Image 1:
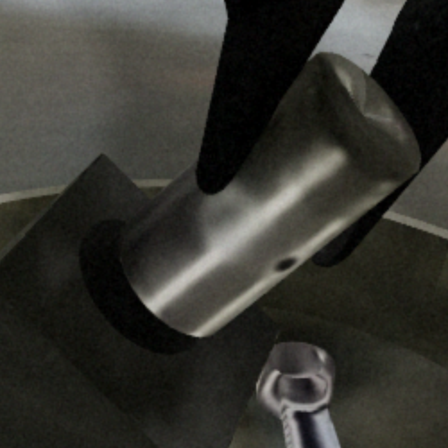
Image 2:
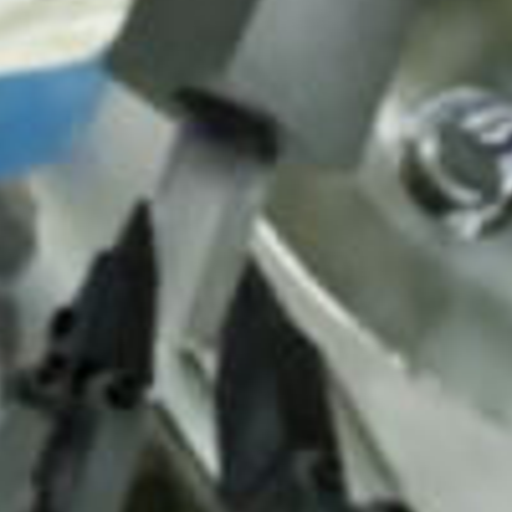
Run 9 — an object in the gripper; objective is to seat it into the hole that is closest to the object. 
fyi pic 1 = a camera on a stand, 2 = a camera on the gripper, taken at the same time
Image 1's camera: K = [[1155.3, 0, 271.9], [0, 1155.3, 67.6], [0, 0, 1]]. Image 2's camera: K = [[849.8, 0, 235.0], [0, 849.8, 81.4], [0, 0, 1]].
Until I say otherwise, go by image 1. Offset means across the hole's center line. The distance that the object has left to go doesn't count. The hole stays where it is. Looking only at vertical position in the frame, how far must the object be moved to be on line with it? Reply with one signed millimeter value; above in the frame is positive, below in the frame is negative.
+2 mm
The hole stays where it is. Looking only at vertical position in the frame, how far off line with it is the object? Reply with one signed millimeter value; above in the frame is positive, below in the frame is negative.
-2 mm
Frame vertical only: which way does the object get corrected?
Toward the top
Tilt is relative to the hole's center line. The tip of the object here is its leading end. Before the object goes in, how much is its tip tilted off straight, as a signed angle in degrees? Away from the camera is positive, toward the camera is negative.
-5°
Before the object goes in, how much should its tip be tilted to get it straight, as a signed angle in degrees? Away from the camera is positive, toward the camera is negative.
+5°
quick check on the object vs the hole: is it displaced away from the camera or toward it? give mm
away from the camera, 3 mm
